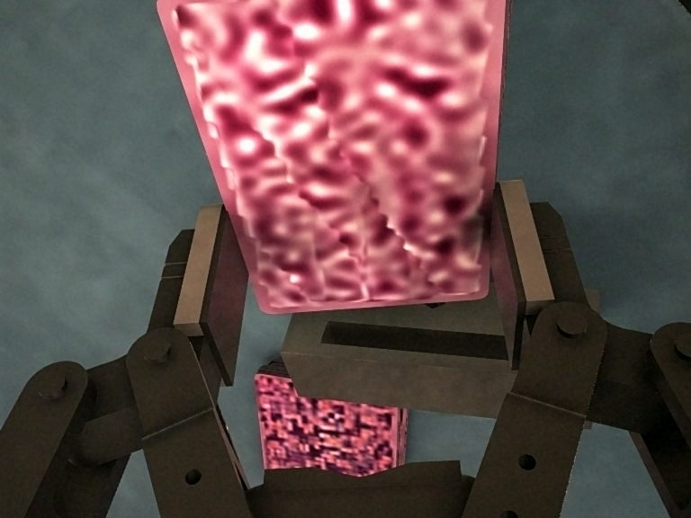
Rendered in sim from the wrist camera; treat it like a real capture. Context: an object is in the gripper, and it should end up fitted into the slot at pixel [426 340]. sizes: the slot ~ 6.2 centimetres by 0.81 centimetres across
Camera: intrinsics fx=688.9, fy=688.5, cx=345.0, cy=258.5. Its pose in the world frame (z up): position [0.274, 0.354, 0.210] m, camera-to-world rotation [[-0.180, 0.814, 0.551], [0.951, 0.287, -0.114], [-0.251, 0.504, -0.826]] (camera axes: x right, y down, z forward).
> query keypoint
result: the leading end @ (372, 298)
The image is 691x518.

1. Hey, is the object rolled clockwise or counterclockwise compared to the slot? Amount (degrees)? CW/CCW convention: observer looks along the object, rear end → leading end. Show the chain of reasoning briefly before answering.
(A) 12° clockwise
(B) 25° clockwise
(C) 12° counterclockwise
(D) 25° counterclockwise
Across its leading end, its midline runs from (265, 305) to (483, 292)
Matched to the slot, that would run from (269, 287) to (483, 310)
So it's rolled about 12° counterclockwise
Answer: C

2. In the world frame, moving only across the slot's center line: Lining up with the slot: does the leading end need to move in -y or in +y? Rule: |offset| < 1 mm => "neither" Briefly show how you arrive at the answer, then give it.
Move right ≈ 12.6 mm, along [-0.35, 0.89, -0.28]
Move away from the camera ≈ -0.8 mm, along [-0.22, -0.37, -0.90]
y: 12.6 × 0.89 + -0.8 × -0.37 = 11.5 mm
Answer: +y

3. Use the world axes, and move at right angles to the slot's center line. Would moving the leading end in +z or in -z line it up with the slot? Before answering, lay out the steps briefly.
Move right ≈ 12.6 mm, along [-0.35, 0.89, -0.28]
Move away from the camera ≈ -0.8 mm, along [-0.22, -0.37, -0.90]
z: 12.6 × -0.28 + -0.8 × -0.9 = -2.8 mm
Answer: -z

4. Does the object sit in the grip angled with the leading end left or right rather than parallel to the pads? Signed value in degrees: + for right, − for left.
-1

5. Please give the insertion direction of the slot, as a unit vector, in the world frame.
[0.91, 0.26, -0.33]

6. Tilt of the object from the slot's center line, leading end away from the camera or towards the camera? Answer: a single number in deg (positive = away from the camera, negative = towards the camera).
0

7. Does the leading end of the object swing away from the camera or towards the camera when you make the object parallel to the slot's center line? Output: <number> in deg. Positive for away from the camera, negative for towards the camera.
0

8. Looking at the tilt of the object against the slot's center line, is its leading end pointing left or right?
left

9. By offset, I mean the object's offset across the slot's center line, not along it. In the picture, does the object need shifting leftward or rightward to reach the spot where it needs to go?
It needs shifting rightward.

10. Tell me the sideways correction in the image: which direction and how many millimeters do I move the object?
Right, 12.6 mm

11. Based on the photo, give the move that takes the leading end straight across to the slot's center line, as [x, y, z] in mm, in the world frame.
[-4.3, 11.6, -2.8]
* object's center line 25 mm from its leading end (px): (365, 233)
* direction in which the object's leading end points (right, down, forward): [0.10, 0.66, 0.74]
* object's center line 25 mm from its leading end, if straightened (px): (359, 235)
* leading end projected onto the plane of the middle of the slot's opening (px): (382, 345)
